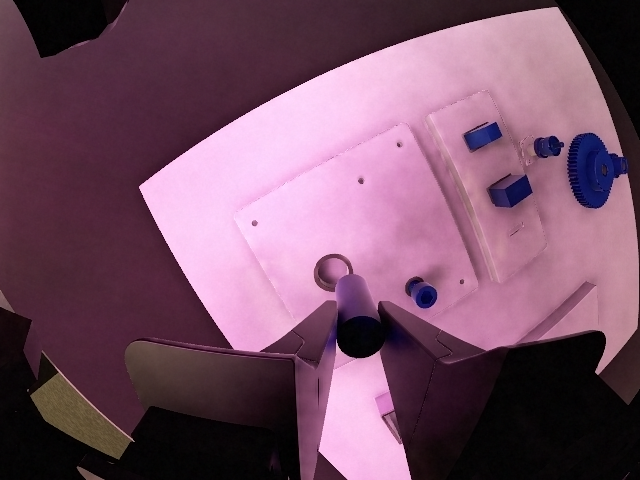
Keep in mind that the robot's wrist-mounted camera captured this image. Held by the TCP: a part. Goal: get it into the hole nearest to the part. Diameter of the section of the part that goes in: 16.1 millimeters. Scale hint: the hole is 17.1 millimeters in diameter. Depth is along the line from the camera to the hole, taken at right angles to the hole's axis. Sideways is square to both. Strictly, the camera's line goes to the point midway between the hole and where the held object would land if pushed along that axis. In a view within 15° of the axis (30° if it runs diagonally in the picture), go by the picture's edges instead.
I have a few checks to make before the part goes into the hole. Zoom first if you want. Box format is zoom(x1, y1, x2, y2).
zoom(280, 210, 400, 330)
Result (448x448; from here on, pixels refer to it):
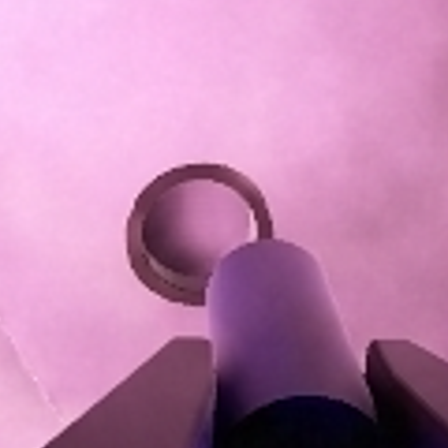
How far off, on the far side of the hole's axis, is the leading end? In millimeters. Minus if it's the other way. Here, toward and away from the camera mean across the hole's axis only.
5.0
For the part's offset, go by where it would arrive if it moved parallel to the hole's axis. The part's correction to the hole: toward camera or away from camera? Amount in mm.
Toward camera, 5.0 mm.
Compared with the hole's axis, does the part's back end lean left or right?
left
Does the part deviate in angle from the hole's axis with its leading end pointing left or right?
right
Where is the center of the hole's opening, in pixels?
(199, 236)
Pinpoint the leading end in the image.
(267, 297)
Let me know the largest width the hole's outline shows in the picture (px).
117 px
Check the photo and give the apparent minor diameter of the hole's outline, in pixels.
110 px
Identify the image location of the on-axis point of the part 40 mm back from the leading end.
(296, 433)
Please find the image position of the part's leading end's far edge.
(288, 350)
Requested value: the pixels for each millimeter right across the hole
6.8
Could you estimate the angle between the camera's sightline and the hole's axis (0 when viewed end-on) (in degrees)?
16 deg
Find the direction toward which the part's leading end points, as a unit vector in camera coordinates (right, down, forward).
[0.04, -0.16, 0.99]
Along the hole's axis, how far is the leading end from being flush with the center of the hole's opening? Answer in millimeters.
21.2 mm
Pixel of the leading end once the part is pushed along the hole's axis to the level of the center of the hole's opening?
(247, 252)
